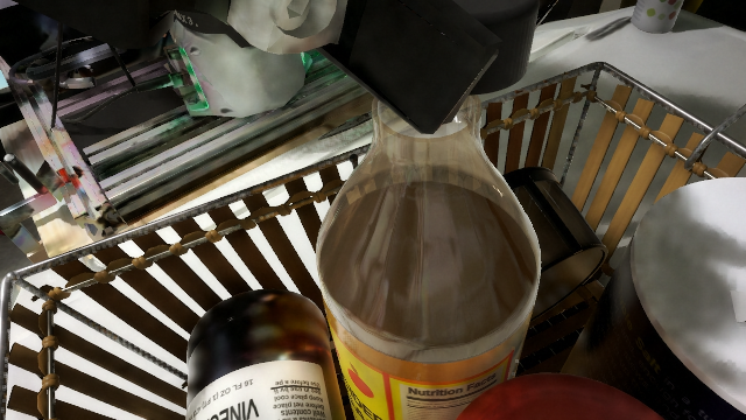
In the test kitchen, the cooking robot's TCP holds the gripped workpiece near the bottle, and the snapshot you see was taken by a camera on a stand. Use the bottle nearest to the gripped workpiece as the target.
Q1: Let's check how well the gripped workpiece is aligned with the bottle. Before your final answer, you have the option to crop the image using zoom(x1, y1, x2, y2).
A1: zoom(300, 0, 620, 320)
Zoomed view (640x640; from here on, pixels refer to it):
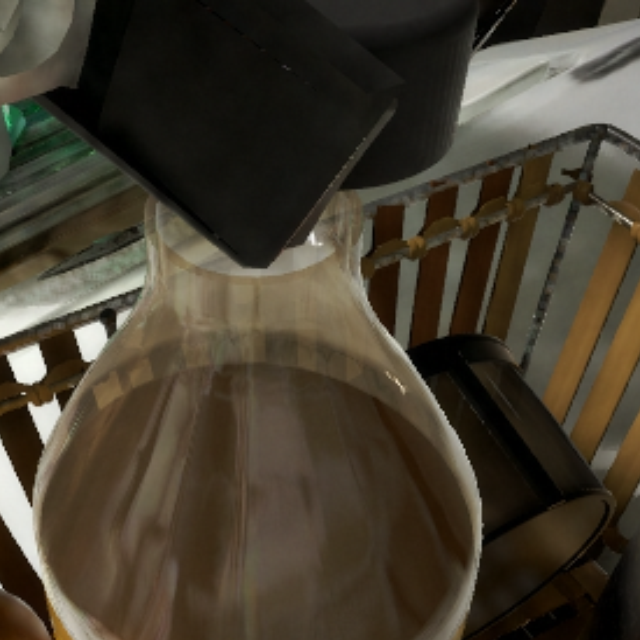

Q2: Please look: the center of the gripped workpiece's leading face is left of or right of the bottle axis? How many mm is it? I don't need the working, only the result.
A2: 5.2 mm right

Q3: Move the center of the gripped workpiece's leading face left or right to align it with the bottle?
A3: left

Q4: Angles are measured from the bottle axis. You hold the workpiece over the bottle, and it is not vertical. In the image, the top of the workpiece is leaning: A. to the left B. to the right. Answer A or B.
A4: B

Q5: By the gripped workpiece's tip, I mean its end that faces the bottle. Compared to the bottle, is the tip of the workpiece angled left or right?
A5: Left.

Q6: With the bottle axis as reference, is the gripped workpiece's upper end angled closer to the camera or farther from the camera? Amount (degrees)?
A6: 5 deg farther

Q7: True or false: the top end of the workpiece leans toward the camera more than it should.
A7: False

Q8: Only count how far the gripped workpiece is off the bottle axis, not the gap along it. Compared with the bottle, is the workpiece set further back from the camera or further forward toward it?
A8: Further forward
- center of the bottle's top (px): (254, 212)
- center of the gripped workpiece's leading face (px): (306, 117)
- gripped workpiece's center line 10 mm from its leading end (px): (318, 17)
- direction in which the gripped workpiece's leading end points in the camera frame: [0.00, 0.73, 0.68]
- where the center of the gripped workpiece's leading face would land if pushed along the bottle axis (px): (299, 236)
